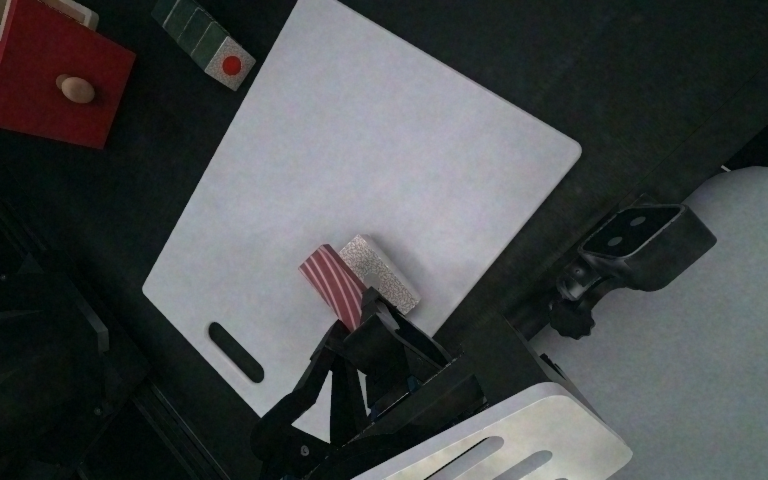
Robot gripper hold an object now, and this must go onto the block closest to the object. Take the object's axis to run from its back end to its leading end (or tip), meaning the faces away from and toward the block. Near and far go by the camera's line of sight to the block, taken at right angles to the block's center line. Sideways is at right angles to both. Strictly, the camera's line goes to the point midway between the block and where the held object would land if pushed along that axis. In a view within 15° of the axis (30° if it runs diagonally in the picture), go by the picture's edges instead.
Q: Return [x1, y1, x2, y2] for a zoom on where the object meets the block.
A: [260, 210, 440, 390]
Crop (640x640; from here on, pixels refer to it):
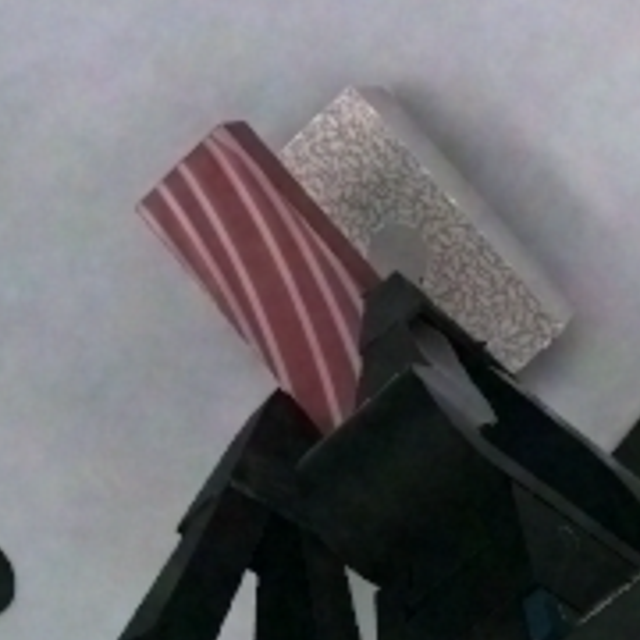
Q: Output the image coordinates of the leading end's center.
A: (328, 308)
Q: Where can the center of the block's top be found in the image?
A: (397, 256)
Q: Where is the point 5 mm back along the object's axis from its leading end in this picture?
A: (318, 314)
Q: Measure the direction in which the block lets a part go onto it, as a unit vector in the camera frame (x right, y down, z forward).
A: [0.27, -0.03, 0.96]
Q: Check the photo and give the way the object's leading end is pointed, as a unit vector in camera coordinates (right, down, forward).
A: [0.26, -0.03, 0.96]
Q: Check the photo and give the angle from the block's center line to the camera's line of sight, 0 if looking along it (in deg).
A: 21 degrees
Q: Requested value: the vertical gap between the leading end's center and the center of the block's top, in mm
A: 33.7 mm
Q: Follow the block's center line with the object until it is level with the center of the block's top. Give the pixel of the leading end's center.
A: (385, 274)
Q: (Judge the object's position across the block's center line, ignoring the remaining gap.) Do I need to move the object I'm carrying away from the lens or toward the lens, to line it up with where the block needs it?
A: I need to move it toward the lens.
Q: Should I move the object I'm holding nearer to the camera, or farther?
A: I should move it nearer.
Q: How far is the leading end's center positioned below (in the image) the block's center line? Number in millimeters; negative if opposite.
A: 2.2
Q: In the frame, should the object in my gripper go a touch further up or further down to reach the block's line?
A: up
